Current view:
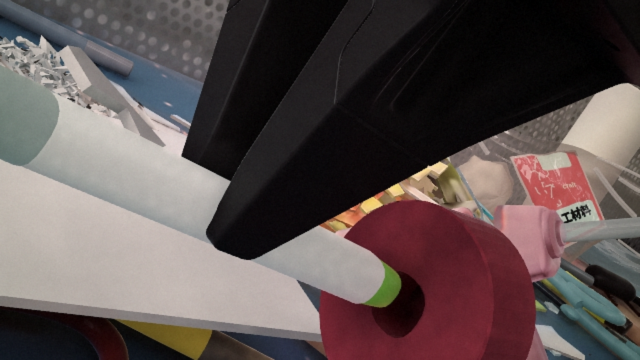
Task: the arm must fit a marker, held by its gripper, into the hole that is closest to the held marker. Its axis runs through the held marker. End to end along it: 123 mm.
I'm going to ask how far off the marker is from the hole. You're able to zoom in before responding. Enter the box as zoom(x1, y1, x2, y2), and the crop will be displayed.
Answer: zoom(250, 120, 490, 360)
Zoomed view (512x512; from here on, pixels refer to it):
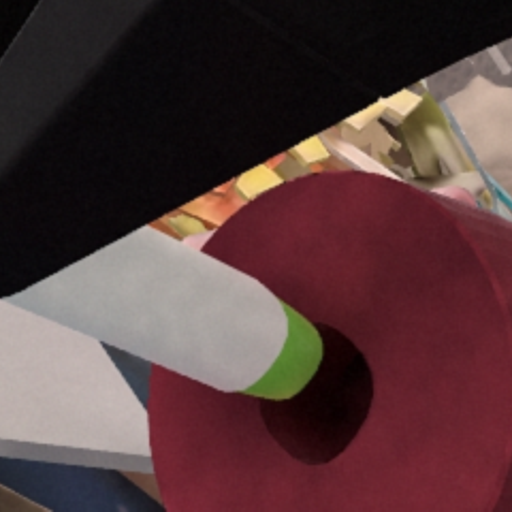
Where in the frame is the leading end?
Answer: (288, 357)
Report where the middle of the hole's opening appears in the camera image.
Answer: (314, 393)
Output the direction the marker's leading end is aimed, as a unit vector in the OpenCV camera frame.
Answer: [0.59, 0.34, 0.74]
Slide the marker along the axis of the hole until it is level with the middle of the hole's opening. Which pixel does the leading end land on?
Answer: (304, 360)
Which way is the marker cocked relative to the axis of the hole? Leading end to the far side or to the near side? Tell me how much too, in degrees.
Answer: far side, 4 degrees
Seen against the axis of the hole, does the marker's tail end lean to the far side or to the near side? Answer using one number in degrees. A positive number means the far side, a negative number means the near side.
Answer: -4
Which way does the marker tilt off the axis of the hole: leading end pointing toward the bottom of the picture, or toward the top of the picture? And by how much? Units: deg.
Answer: down, 8 degrees
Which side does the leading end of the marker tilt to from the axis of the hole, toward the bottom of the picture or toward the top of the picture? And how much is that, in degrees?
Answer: down, 8 degrees
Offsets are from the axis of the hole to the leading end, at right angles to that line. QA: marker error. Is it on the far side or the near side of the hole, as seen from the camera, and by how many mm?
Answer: Far side, 2.1 mm
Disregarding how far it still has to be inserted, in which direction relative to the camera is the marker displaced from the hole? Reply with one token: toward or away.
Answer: away
